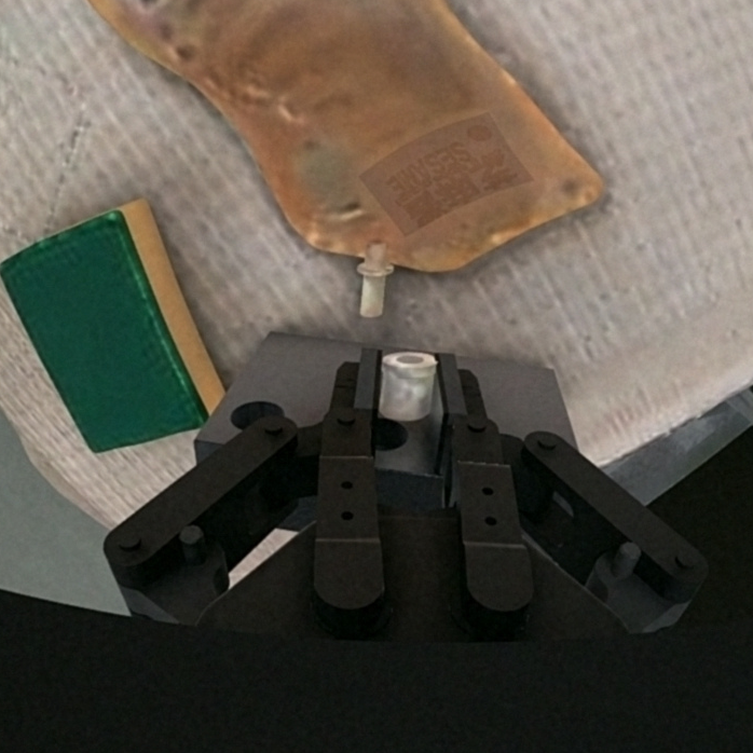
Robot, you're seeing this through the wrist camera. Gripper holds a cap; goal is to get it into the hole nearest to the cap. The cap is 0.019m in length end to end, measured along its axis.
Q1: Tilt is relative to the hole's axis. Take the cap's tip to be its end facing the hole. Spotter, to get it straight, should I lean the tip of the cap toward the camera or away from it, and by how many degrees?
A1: Away from the camera, 11.9°
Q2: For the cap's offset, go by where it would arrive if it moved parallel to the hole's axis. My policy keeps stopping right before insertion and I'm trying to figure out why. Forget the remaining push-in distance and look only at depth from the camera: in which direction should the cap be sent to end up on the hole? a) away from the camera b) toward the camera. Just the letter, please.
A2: b
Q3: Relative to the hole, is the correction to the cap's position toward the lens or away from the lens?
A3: Toward the lens
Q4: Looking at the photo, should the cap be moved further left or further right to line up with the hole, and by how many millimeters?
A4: Further left, 7 mm
